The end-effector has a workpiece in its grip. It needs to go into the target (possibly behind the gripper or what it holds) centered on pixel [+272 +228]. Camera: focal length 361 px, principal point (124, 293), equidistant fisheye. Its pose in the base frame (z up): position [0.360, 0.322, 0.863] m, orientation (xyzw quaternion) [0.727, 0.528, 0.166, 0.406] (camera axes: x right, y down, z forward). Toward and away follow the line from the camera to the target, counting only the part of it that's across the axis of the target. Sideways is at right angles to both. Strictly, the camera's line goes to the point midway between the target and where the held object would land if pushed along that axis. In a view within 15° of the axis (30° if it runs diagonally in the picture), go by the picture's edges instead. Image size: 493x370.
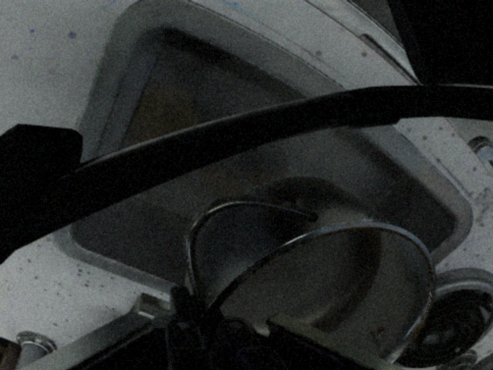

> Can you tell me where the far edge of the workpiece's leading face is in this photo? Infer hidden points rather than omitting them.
(290, 323)

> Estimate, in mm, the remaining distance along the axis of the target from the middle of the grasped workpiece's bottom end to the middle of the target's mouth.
24 mm

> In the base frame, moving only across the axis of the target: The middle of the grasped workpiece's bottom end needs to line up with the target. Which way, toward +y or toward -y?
-y

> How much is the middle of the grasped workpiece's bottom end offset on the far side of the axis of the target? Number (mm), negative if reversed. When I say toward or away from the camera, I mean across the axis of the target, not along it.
+8

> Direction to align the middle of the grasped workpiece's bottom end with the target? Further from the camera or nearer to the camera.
nearer

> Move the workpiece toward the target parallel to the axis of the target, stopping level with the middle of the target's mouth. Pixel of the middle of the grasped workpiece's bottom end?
(277, 237)

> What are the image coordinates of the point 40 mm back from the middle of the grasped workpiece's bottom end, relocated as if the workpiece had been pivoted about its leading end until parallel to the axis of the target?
(289, 322)

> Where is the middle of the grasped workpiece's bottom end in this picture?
(282, 265)

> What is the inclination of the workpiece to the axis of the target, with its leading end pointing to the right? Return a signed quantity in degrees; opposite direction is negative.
-15

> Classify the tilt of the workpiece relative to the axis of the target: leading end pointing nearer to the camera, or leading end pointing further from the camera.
further

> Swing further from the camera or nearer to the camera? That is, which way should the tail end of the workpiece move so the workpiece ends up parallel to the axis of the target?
further

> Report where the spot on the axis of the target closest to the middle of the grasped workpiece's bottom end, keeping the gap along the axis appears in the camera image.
(276, 256)

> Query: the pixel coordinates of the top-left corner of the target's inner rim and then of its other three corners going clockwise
(147, 17), (462, 226), (317, 342), (65, 243)

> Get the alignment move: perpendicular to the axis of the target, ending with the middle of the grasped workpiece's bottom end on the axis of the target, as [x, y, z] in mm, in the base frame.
[-7.7, -2.7, 0.0]

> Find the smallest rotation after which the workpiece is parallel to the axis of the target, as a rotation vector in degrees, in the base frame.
[14, 6, 0]

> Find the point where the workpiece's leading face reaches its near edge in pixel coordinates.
(266, 186)

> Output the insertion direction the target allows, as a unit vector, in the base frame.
[0.00, 0.00, -1.00]
